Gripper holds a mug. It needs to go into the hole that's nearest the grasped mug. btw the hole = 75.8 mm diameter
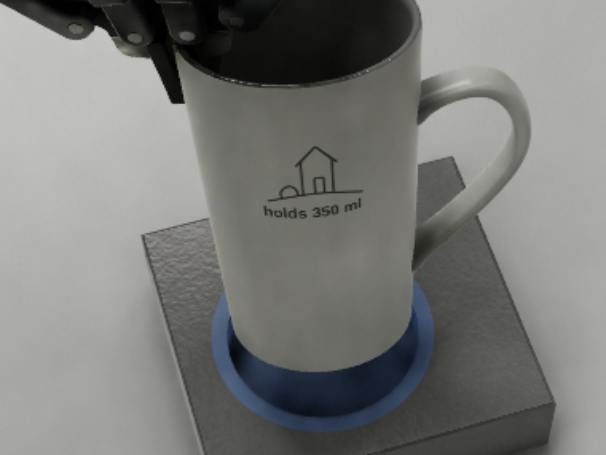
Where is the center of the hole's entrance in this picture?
(322, 332)

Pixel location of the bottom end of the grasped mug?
(322, 313)

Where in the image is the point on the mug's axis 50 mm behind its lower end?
(312, 208)

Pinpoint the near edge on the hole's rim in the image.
(326, 417)

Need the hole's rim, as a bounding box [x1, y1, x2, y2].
[227, 251, 418, 417]

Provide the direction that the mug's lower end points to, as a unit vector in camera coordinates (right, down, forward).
[0.04, 0.77, 0.64]

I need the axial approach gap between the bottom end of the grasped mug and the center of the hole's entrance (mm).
14.8 mm

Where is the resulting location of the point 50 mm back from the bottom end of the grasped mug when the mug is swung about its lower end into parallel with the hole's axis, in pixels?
(318, 242)

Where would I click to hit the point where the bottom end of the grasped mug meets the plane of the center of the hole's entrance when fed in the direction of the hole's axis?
(322, 332)

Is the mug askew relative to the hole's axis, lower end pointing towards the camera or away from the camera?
Towards

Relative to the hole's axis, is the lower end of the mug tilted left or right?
Right

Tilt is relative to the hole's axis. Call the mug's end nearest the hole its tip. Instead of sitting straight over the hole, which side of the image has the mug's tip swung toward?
Right

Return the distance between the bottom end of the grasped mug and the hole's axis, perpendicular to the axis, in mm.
0.0 mm
